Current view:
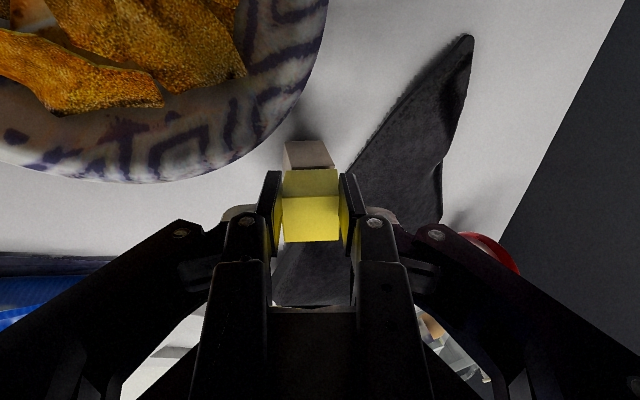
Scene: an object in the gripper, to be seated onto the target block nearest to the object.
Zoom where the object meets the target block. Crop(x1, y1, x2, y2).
crop(240, 150, 340, 250)
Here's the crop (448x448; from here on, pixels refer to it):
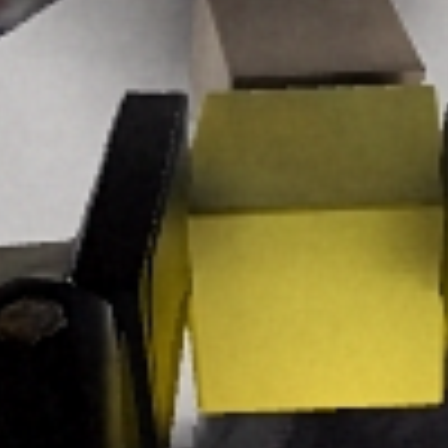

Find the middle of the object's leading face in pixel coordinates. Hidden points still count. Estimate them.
[322, 183]

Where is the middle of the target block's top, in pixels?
[322, 138]

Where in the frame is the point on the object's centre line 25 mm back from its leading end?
[325, 297]

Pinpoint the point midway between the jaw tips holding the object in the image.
[316, 171]

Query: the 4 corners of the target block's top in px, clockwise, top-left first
[231, 77], [429, 67], [401, 190], [218, 206]

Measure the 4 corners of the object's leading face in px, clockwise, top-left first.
[200, 89], [436, 81], [432, 268], [219, 276]

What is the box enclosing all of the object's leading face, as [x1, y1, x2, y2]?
[200, 81, 436, 276]

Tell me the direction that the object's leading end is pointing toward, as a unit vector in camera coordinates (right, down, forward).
[-0.04, -0.55, 0.83]

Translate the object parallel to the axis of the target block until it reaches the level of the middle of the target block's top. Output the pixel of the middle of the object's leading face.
[308, 150]

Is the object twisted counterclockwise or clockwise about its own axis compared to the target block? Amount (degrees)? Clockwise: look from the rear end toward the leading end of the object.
Counterclockwise, 8°

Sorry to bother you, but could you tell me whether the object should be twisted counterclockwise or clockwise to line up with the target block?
Clockwise

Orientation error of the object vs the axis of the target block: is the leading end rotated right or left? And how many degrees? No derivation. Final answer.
Right, 11°

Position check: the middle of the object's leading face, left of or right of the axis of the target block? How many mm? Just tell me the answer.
Left, 2 mm

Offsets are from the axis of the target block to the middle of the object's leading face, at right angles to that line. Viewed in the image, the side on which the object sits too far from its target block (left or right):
Left

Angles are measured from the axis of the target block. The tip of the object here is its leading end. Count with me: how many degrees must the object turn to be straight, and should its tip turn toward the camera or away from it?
15 degrees, toward the camera.

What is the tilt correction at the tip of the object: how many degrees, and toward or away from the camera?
15° toward the camera
